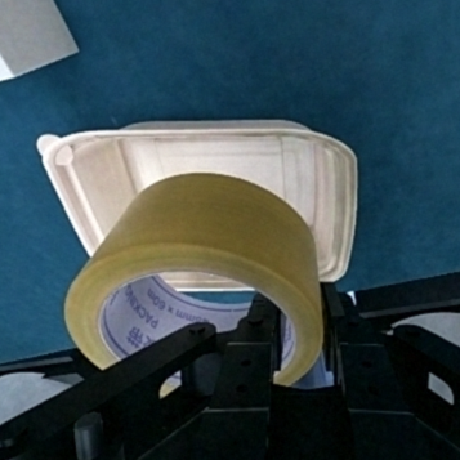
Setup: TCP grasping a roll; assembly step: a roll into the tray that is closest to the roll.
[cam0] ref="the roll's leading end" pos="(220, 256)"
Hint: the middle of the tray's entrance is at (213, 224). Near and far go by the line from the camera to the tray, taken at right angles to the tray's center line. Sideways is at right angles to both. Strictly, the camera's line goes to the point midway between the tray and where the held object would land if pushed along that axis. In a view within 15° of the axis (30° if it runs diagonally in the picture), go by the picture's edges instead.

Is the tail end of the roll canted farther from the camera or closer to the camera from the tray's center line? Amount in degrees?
Closer, 1 deg
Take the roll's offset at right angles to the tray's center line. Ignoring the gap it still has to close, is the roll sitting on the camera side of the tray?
Yes
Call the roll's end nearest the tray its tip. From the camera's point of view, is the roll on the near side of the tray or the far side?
The near side.
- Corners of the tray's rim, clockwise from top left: (36, 136), (355, 131), (340, 287), (113, 289)
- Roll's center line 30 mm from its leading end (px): (207, 301)
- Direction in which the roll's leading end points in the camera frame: [0.00, -0.56, 0.83]
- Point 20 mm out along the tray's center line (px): (206, 244)
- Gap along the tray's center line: 4.5 cm
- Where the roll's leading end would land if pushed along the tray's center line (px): (233, 206)
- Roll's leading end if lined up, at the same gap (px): (196, 274)
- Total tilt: 1 deg
